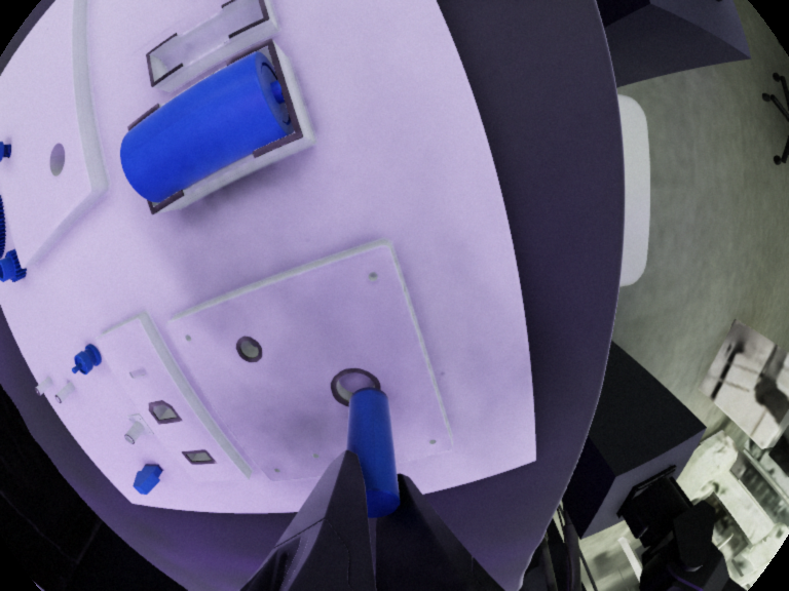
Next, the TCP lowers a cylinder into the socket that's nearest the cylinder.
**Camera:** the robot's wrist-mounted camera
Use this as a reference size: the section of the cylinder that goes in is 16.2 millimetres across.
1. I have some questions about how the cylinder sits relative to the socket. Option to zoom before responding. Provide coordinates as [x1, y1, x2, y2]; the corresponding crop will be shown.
[260, 310, 490, 540]
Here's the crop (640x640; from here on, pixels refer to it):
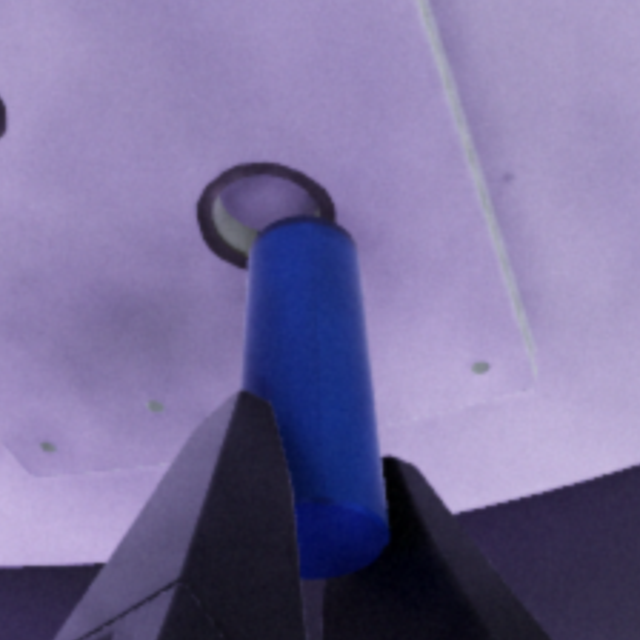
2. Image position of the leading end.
(304, 257)
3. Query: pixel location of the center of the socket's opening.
(266, 219)
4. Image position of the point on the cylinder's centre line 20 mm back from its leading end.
(305, 352)
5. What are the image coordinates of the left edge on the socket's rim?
(211, 214)
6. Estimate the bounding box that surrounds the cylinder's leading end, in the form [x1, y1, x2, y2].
[249, 213, 359, 298]
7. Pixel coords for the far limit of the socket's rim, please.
(263, 261)
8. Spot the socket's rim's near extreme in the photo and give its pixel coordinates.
(269, 175)
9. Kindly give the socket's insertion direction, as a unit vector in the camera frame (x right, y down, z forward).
[-0.03, -0.35, 0.94]
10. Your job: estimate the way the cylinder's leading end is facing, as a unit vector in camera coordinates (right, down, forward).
[-0.08, -0.33, 0.94]
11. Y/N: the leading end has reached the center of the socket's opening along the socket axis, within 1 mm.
no
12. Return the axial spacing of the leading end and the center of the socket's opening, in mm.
11
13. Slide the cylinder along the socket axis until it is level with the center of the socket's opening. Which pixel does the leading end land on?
(306, 214)
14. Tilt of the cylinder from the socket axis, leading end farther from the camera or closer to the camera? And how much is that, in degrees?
1 degree farther
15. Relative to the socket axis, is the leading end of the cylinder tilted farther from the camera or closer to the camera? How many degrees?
1 degree farther
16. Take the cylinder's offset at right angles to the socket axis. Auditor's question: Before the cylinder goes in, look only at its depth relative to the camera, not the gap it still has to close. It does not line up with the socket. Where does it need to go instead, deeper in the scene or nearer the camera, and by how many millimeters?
Deeper in the scene, 2 mm
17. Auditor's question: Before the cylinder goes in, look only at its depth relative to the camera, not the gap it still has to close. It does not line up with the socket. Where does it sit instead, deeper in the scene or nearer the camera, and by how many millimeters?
Nearer the camera, 2 mm
